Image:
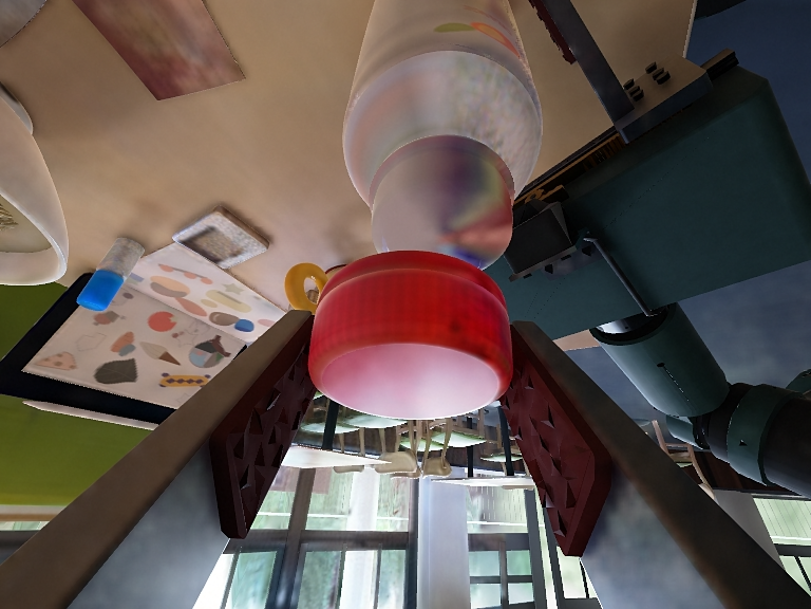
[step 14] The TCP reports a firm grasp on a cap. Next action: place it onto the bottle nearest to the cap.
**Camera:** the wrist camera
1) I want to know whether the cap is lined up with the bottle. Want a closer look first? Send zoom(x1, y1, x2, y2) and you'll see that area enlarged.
zoom(250, 50, 630, 430)
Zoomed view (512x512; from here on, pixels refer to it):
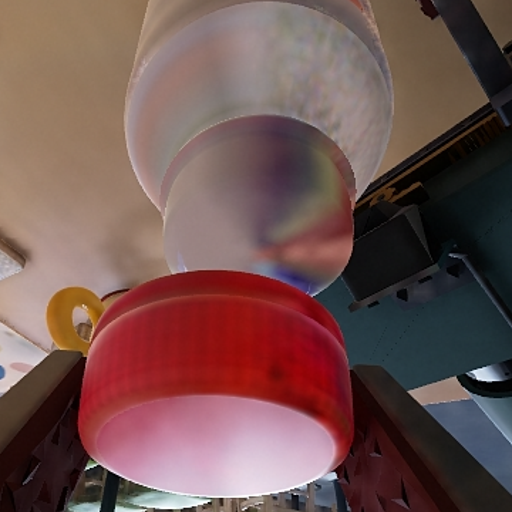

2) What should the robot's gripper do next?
Tilt the cap's rear end 6° away from the camera, pivoting on its leading end. Shift the cap 6.7 mm right and 1.6 mm toward the camera. Then push it straight on.
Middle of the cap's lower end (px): (217, 359)
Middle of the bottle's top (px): (256, 255)
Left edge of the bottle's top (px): (162, 255)
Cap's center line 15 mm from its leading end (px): (214, 442)
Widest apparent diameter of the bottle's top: 191 px
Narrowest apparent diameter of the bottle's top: 135 px
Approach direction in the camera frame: [0.05, -0.85, 0.53]
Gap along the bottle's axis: 22.2 mm
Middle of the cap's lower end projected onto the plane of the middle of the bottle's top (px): (221, 261)
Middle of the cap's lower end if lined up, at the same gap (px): (257, 355)
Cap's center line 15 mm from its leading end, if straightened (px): (213, 446)
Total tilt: 6°
